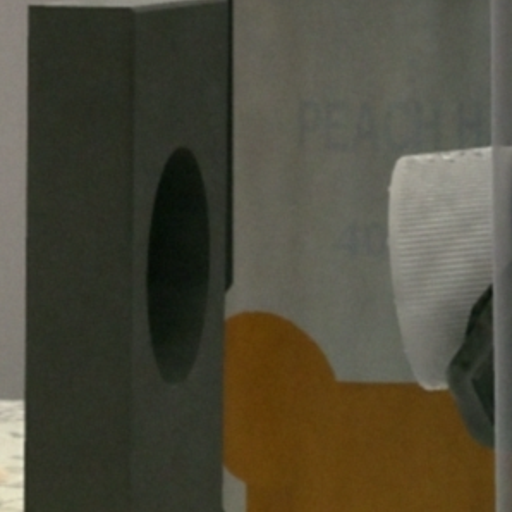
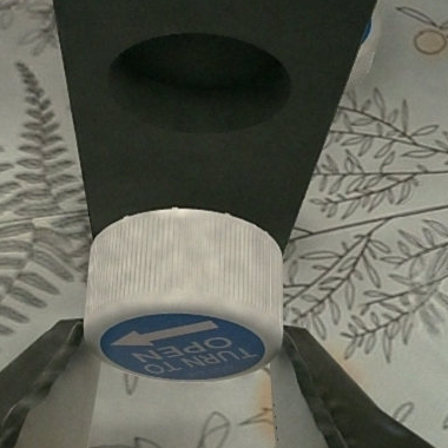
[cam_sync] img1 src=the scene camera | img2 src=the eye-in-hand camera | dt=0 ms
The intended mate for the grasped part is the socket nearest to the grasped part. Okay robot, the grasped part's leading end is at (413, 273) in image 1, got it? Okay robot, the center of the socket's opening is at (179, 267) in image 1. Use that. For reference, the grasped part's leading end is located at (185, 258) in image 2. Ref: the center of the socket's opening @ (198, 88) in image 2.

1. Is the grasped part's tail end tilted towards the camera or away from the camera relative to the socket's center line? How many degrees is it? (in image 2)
Towards, 8 degrees
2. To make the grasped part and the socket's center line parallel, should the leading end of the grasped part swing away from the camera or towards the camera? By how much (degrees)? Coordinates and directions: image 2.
Towards, 8 degrees
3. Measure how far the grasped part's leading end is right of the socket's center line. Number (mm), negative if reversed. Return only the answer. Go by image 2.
-0.3
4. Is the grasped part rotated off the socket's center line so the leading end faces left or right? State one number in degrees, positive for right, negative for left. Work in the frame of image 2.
-1
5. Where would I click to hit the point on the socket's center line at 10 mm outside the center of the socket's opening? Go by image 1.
(253, 269)
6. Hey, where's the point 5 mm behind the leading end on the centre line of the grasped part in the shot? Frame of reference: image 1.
(452, 269)
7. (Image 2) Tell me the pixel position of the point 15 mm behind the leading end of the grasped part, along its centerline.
(182, 346)
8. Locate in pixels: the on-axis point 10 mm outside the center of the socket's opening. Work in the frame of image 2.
(195, 140)
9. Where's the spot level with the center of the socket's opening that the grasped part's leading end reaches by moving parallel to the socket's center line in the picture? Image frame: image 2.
(196, 87)
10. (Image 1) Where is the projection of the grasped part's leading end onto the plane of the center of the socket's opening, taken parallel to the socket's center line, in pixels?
(178, 264)
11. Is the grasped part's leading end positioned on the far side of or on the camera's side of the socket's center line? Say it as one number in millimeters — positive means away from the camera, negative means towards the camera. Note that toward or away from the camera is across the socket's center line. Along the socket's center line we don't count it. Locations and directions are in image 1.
-0.3
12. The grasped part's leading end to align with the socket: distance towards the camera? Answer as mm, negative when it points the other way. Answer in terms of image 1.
-0.3
